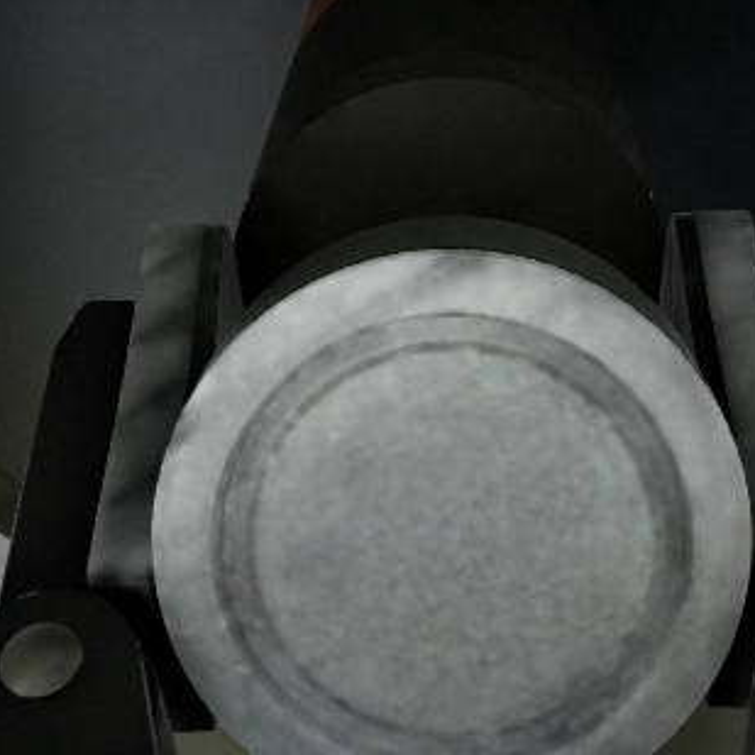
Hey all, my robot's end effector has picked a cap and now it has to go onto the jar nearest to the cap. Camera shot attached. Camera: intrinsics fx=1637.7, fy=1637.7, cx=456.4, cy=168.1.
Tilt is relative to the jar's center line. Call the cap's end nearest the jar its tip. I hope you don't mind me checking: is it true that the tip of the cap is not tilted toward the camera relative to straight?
Yes
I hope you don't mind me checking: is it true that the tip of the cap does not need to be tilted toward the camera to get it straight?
No
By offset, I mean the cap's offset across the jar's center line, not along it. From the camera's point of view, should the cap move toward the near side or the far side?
Toward the near side.
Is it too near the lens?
No
